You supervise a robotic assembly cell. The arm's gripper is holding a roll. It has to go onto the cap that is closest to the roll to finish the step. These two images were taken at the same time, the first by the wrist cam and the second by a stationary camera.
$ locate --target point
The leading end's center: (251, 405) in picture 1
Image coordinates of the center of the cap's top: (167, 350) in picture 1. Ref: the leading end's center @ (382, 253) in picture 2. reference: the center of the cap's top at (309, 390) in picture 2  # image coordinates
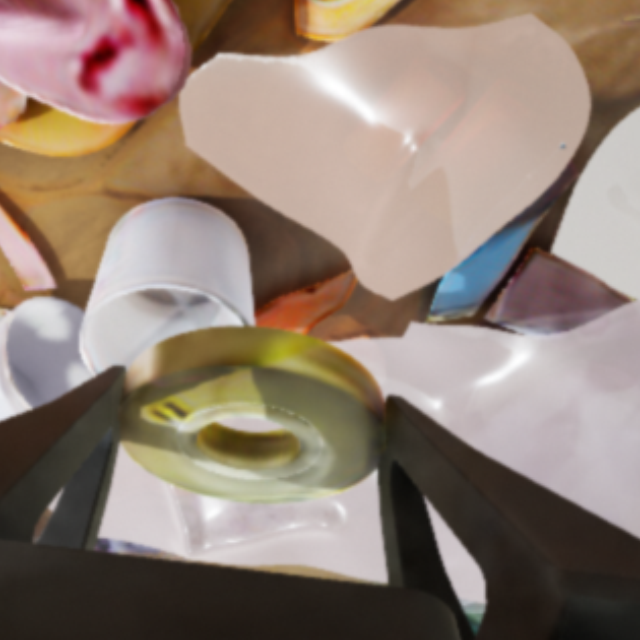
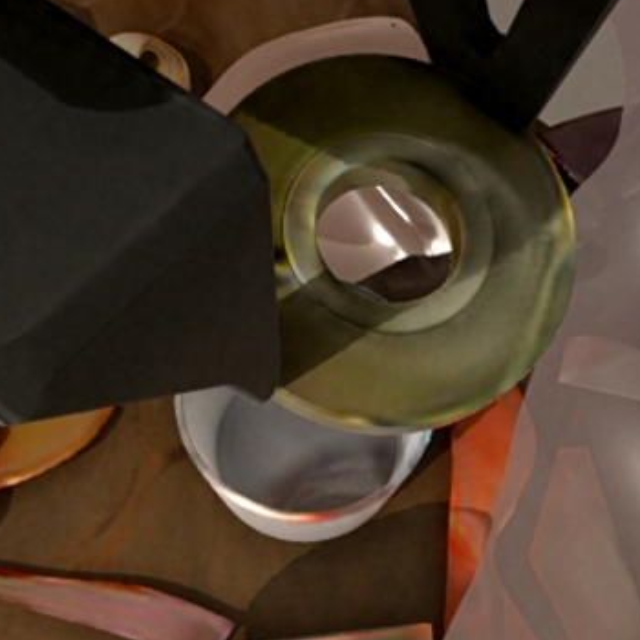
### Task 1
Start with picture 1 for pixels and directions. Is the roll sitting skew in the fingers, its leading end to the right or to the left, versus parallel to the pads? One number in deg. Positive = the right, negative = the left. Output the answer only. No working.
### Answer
+0.1
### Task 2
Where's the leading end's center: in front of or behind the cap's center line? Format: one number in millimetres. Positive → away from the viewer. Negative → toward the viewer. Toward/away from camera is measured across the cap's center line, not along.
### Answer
-3
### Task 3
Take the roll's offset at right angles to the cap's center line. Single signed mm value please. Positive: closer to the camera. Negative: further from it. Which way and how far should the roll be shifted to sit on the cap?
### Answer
-3
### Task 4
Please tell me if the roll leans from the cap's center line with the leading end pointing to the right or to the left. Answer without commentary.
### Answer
right
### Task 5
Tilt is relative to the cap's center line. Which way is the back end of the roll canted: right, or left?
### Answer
It's canted left.
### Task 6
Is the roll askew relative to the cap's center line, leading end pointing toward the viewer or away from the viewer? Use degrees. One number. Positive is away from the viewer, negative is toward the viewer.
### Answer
-6.9
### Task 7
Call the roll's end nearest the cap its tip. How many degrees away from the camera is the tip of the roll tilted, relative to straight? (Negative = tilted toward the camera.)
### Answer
-6.9°
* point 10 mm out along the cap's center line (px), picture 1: (164, 382)
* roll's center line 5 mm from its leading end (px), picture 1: (249, 425)
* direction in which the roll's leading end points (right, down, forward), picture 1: [0.11, -0.73, 0.68]
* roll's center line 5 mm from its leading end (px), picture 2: (386, 241)
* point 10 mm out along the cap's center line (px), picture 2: (309, 370)
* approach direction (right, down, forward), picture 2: [-0.16, 0.33, 0.93]
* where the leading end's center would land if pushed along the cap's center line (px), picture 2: (372, 300)
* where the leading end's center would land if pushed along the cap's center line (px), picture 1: (250, 347)
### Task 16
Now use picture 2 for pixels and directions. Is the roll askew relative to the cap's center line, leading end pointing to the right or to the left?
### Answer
left
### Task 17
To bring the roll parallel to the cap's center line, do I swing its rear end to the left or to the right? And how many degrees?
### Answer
left, 3.8°
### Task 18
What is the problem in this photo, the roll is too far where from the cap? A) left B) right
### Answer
B
